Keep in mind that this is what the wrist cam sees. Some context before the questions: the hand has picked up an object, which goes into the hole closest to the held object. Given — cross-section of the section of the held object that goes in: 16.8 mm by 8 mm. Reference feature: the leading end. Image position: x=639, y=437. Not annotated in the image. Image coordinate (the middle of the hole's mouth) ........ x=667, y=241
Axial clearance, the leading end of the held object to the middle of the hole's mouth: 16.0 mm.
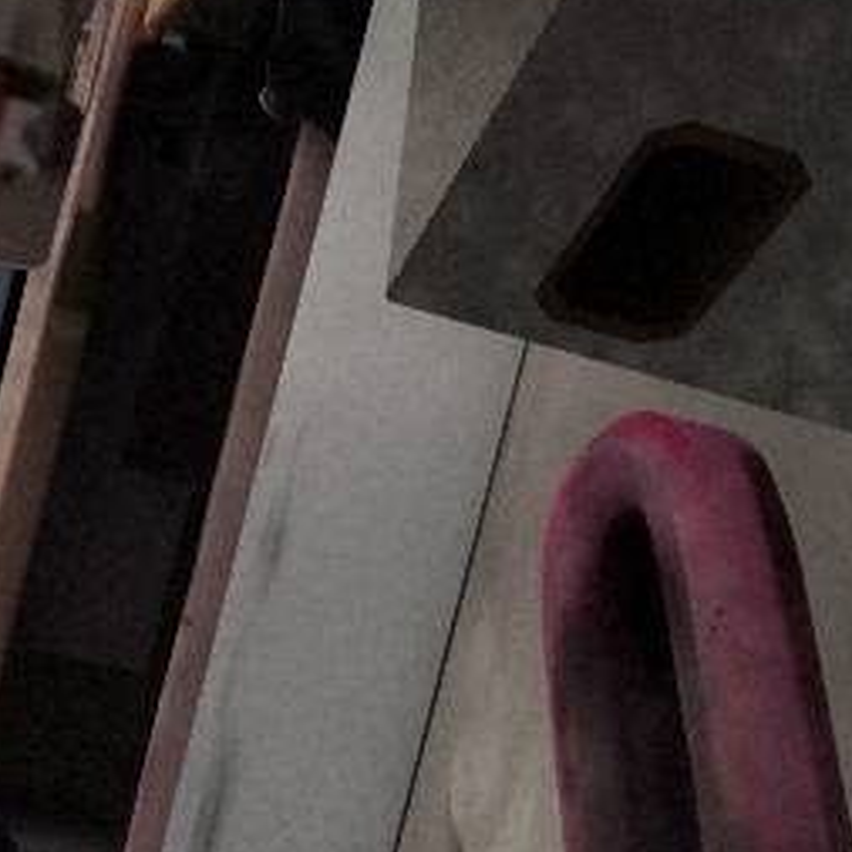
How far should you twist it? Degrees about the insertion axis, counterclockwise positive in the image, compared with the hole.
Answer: +10
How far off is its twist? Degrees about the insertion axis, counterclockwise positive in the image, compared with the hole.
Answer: -10
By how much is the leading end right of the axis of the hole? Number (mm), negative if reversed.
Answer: -1.0
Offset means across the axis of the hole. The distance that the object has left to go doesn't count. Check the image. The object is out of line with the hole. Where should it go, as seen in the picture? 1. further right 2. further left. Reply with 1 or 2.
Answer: 1
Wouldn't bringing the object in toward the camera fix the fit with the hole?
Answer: No
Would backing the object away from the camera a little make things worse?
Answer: No
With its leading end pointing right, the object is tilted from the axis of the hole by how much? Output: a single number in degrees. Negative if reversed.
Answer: -11
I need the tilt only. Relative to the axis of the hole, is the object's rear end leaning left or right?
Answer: Right
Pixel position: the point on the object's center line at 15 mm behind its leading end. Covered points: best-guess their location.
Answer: x=680, y=675
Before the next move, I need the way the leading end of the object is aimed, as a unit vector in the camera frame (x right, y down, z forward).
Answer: [-0.11, -0.90, 0.43]
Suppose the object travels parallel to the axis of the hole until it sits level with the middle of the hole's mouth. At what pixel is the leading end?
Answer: x=651, y=206
